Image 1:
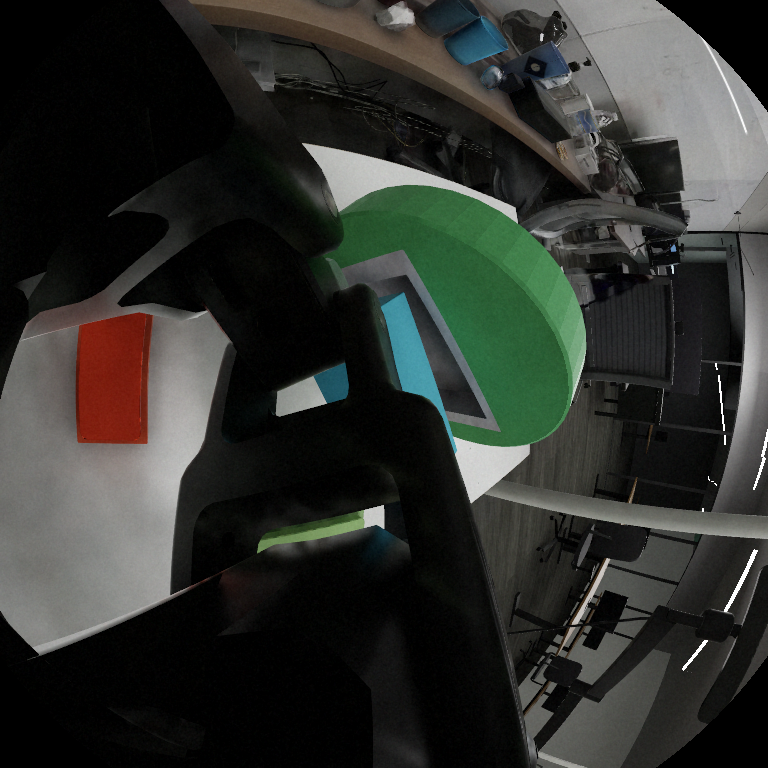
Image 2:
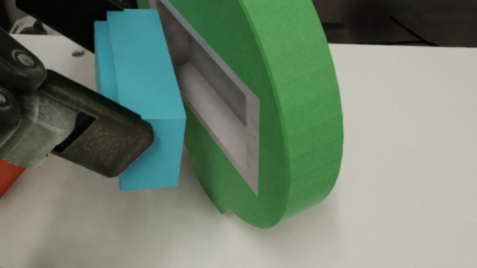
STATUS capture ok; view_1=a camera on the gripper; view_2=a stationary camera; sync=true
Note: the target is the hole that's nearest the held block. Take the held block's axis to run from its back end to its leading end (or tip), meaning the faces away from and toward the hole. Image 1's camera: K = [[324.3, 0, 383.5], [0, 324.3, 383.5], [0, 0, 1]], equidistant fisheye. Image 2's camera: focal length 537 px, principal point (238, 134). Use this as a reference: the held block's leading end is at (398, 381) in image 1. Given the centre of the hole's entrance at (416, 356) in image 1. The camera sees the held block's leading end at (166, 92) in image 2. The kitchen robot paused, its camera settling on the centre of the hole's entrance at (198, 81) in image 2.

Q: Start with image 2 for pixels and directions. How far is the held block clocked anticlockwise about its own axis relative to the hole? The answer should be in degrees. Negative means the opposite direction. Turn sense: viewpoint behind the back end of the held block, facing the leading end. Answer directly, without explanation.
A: -1
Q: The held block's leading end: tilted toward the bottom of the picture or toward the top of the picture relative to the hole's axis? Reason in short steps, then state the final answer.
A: Leading end at (166, 92)
20 mm back along its center line: (110, 94)
If it were straight, that would be at (114, 111)
The difference has a component of 18.2 px toward the top of the picture
At about 2.87 px/mm, that's 18.2 / 2.87 = 6.3 mm
Its back end leans asin(6.3 / 20) = 18° that way, so its leading end points toward the bottom of the picture
Final answer: down
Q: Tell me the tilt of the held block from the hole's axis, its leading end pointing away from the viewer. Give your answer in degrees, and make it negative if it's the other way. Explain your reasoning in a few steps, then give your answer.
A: If it were straight, the held block would be seen about 75° from end-on
It's seen about 81° from end-on
Its back end leans 81 - 75 = 6° away from the viewer, so its leading end points toward the viewer
Final answer: -6
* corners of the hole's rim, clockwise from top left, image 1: (338, 290), (406, 274), (487, 419), (421, 405)
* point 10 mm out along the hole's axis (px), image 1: (402, 374)
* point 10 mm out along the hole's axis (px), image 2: (174, 90)
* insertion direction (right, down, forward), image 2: [0.87, -0.36, 0.34]
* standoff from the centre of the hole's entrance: 13.0 mm
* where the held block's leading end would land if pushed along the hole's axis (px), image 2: (198, 80)
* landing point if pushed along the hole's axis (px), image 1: (416, 356)
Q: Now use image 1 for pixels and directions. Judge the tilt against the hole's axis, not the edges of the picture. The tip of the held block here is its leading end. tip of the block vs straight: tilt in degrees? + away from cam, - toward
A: +18°
